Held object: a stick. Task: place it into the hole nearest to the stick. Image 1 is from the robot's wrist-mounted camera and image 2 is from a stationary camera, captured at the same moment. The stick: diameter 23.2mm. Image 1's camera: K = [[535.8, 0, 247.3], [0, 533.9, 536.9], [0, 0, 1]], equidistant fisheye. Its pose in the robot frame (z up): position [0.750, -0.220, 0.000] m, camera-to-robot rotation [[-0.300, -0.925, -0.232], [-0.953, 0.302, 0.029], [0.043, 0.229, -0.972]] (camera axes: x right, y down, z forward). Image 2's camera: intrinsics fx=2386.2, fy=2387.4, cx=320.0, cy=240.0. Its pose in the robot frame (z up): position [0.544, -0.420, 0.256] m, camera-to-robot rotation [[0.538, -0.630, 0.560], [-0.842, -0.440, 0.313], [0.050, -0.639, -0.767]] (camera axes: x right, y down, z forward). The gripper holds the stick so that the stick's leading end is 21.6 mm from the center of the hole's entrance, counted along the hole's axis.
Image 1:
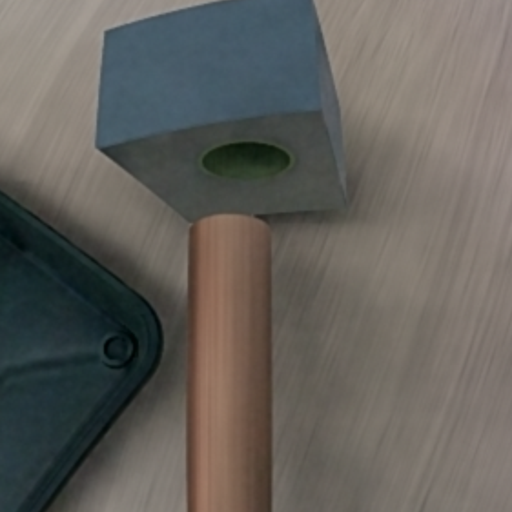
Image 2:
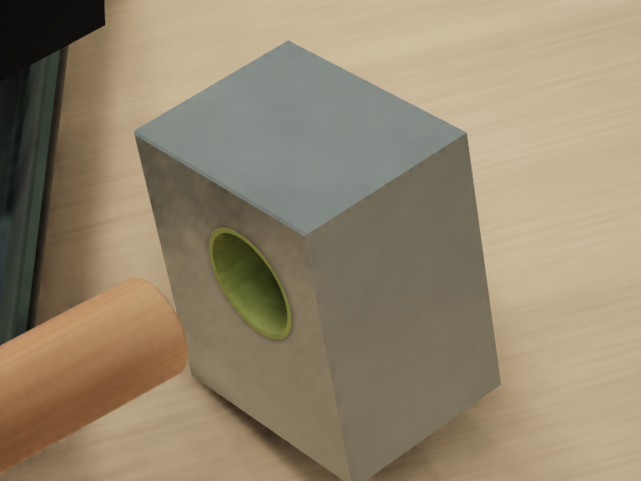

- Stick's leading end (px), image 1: (230, 228)
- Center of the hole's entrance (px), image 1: (246, 161)
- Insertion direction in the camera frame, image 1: [-0.02, -0.97, -0.23]
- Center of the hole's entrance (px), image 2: (249, 283)
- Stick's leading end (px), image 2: (157, 324)
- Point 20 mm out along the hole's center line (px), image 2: (178, 329)
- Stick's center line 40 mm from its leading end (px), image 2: (3, 407)
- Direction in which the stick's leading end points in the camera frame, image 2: [0.76, -0.41, 0.50]
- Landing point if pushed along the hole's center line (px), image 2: (234, 275)
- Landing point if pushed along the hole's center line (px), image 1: (228, 164)
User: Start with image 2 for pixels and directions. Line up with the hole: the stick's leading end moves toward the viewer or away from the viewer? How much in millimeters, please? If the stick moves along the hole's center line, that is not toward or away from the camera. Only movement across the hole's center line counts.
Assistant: Toward, 4.1 mm
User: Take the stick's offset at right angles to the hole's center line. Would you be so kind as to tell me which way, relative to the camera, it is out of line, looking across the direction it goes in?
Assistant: Away from the camera
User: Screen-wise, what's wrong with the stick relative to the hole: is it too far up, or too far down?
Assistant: It's too far up on the screen.
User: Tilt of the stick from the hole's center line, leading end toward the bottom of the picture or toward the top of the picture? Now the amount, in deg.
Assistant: Down, 4 degrees
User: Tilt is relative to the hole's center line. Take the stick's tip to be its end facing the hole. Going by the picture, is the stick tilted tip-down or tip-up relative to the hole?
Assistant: tip-down
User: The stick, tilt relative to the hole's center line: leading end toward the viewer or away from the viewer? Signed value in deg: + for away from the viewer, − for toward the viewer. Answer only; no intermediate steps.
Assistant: +4
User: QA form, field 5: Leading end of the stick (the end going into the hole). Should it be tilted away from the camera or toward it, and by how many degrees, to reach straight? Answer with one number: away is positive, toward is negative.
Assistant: -4°
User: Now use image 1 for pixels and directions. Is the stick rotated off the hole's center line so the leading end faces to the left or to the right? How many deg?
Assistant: Right, 1 degree
